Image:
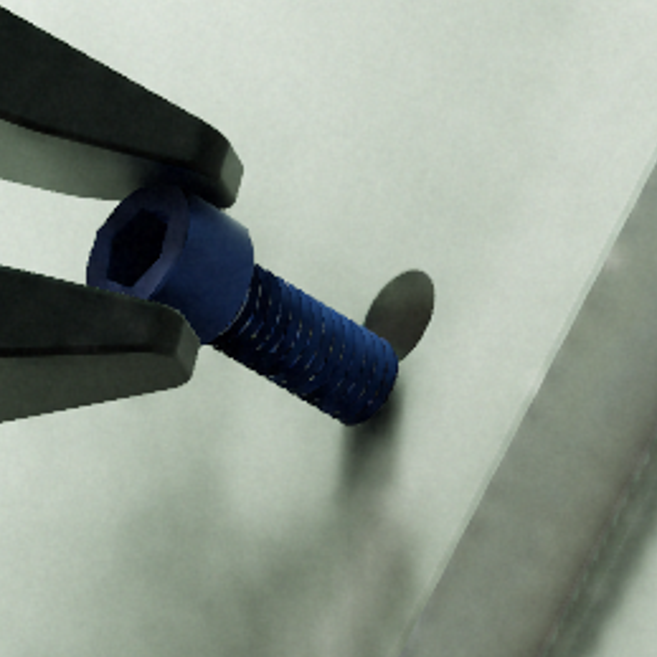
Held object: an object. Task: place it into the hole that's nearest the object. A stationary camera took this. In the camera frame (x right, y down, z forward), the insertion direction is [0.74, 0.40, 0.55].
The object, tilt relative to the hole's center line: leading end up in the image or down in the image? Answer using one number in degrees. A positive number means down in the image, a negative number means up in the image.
1
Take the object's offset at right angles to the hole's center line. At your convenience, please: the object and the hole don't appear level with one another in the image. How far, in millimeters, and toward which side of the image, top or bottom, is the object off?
Toward the bottom, 6 mm
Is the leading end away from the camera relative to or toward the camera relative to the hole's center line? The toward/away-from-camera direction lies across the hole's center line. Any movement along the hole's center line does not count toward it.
toward
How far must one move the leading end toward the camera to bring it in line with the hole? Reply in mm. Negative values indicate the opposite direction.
-2
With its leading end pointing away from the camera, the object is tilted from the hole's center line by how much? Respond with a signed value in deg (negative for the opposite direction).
4
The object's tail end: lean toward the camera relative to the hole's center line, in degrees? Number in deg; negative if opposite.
4
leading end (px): [368, 384]
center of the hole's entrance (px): [396, 318]
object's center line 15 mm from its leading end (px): [244, 311]
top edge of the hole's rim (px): [422, 272]
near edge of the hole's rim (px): [422, 333]
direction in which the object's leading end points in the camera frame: [0.70, 0.40, 0.60]
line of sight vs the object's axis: 53°
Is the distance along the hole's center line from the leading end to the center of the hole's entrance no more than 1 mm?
yes
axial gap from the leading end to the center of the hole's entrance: 1 mm
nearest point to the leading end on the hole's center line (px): [388, 314]
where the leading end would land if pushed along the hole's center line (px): [376, 388]
